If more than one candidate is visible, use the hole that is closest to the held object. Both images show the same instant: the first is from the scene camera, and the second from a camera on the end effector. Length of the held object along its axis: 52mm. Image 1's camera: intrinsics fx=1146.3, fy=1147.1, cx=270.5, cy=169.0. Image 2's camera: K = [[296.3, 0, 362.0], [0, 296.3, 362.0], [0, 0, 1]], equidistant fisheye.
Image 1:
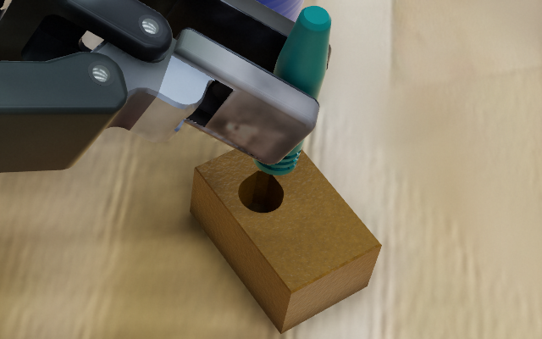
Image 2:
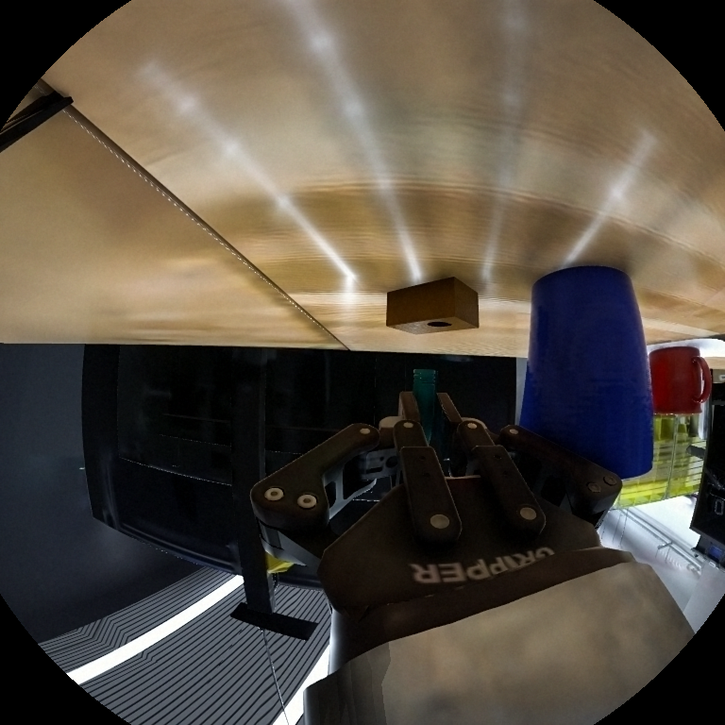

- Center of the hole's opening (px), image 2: (439, 324)
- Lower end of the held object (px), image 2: (425, 369)
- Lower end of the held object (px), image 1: (275, 155)
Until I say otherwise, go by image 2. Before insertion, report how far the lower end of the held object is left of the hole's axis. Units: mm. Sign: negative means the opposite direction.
7
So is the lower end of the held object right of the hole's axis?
No
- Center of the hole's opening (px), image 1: (261, 191)
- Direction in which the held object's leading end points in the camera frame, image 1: [-0.18, 0.59, 0.79]
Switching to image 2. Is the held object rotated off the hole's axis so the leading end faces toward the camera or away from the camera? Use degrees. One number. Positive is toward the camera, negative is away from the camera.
3
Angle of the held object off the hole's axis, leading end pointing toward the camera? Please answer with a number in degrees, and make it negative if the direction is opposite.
3
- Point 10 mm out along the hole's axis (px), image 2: (439, 341)
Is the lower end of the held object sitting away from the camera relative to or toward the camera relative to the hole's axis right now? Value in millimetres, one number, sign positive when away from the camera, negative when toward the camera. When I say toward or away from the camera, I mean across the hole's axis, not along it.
0
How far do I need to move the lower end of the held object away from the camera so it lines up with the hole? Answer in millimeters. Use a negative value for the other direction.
0
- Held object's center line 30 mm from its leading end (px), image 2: (422, 422)
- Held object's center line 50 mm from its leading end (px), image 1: (315, 19)
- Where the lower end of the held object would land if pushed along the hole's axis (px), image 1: (263, 213)
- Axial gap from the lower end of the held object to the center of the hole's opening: 26 mm
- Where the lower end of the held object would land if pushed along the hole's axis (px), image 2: (426, 324)
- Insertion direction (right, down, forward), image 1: [-0.12, 0.60, 0.79]
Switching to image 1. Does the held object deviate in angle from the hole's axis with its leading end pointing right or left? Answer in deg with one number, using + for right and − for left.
-3
